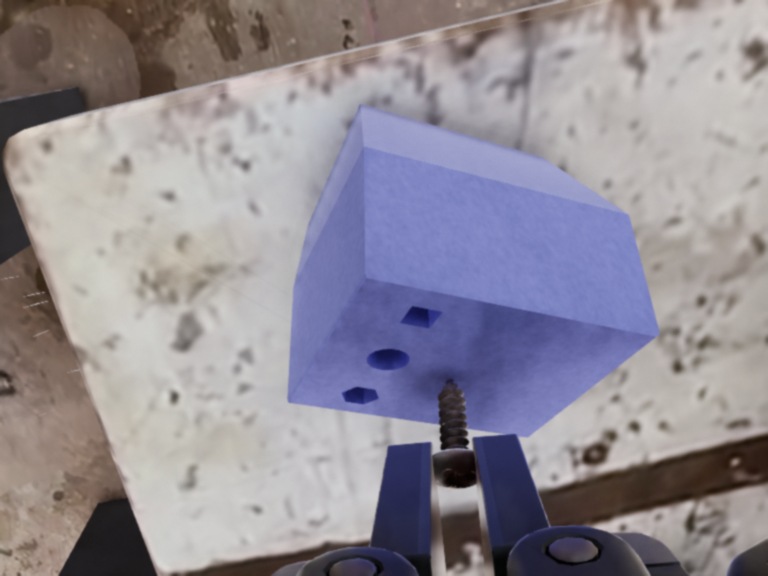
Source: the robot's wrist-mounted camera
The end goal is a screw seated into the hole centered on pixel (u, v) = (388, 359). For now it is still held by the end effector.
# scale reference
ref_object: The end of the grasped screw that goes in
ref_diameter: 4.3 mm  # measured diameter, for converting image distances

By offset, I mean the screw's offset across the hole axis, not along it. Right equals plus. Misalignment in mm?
9 mm
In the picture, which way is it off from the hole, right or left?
right
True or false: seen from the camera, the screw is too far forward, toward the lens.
False
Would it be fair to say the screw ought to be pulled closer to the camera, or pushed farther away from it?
pulled
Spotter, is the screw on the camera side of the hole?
No
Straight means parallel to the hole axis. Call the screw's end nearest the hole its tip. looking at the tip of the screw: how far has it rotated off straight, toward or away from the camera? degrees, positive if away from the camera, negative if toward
+4.7°
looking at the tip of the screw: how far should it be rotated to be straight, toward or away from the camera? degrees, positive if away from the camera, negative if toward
-4.7°
